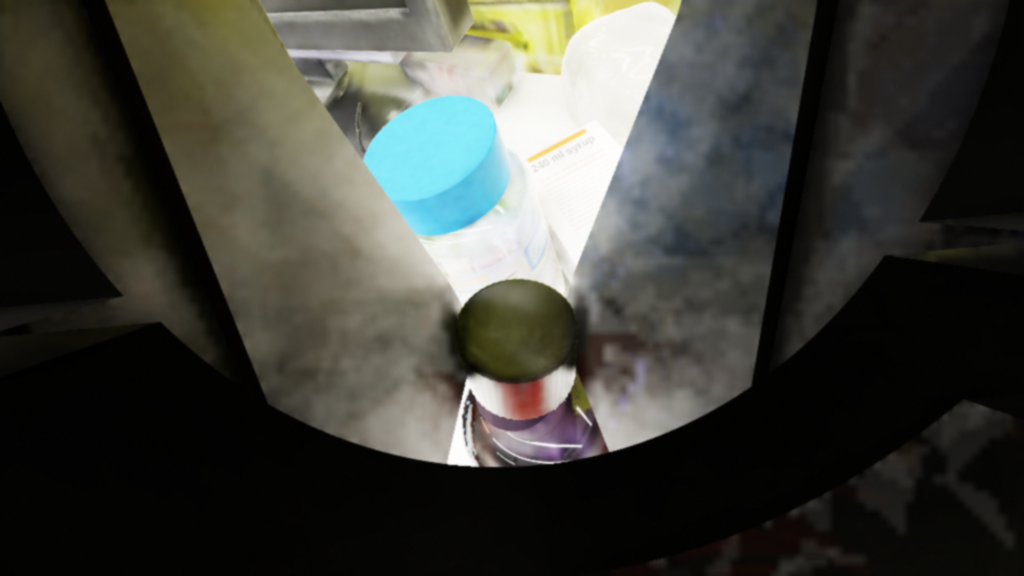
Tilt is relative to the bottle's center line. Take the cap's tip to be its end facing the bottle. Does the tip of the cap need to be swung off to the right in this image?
Yes.
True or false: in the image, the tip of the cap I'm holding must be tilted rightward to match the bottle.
True
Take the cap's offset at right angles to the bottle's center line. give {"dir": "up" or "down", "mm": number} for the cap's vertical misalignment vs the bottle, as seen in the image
{"dir": "up", "mm": 3}
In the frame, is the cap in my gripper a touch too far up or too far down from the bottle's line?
up
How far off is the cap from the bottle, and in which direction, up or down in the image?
3 mm up
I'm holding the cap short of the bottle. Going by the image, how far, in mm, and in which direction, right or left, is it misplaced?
3 mm, right
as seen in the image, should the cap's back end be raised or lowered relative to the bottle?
it should be lowered.
